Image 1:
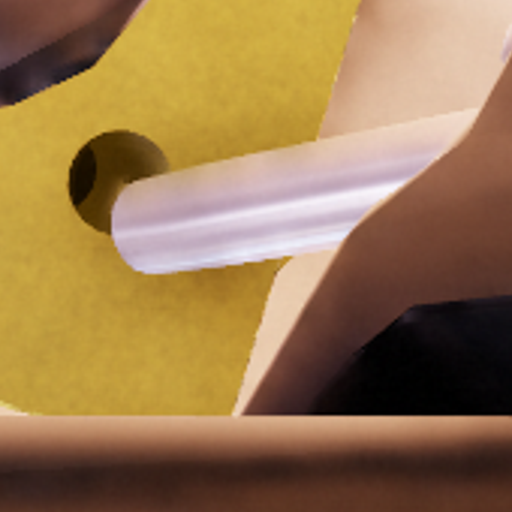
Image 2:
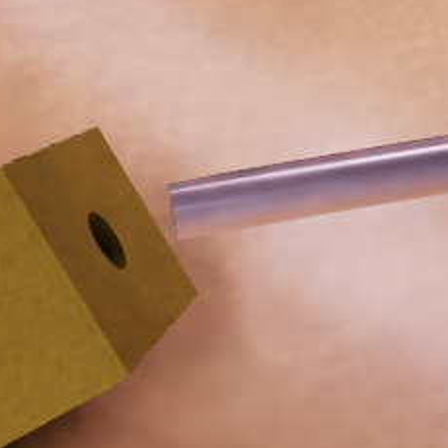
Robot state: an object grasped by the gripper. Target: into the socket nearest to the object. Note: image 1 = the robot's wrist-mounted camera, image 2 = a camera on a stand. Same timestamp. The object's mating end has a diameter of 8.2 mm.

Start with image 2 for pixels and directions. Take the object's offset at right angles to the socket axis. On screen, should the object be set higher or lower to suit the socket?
higher

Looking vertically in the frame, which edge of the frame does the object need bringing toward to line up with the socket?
The top edge

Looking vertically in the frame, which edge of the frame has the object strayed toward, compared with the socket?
The bottom edge

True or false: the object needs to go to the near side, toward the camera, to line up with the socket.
False

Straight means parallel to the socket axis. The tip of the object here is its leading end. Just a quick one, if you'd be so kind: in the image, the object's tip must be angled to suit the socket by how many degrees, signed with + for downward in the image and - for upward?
+20°

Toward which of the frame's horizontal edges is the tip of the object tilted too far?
Toward the top edge

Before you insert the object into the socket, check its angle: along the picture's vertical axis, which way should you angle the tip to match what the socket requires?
Down

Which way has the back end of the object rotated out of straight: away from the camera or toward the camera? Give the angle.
Away from the camera, 18°
